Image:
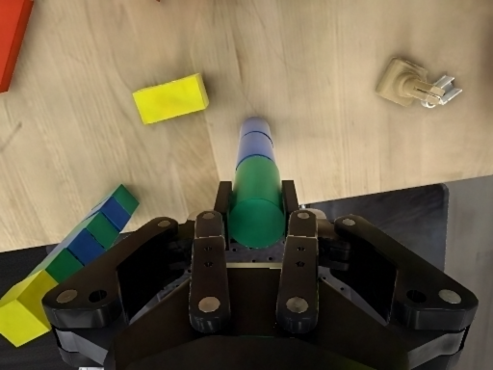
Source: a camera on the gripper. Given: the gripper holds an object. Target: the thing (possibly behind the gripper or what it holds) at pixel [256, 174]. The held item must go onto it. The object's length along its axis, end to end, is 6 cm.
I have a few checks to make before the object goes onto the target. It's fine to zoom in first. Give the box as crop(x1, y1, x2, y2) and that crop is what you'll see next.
crop(200, 120, 320, 240)
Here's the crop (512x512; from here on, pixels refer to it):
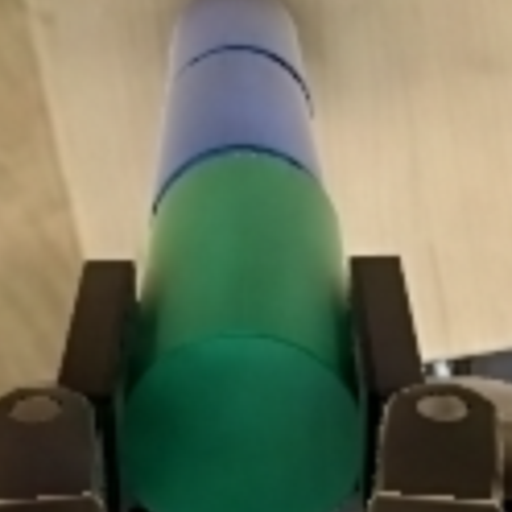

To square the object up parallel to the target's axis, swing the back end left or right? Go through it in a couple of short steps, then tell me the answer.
Leading end at (245, 241)
50 mm back along its center line: (242, 403)
If it were straight, that would be at (254, 393)
The difference has a component of 12.2 px left
At about 8.17 px/mm, that's 12.2 / 8.17 = 1.5 mm
Its back end leans asin(1.5 / 50) = 2° that way, so its leading end points right
=> Right

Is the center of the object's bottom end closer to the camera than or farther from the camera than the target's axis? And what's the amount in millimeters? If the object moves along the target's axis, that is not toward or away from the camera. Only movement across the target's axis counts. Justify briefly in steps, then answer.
Leading end at (245, 241), target at (241, 231)
Gap along the axis ≈ 10.2 mm
Pushed straight on, it lands at (244, 218)
Its miss has a component of 13.7 px closer to the camera
Scale that way ≈ 5.82 px/mm
Offset = 13.7 / 5.82 = 2.4 mm
=> Closer, 2.4 mm

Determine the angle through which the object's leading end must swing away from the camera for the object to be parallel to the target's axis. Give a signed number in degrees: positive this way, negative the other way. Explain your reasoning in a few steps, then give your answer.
If it were straight, the object would be seen about 22° from end-on
It's seen about 23° from end-on
Its back end leans 23 - 22 = 1° farther from the camera, so its leading end points closer to the camera
=> 1
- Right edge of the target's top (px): (333, 227)
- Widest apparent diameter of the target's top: 183 px
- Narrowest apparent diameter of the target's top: 168 px
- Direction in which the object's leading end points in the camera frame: [0.04, -0.42, 0.91]
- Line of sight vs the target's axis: 21°
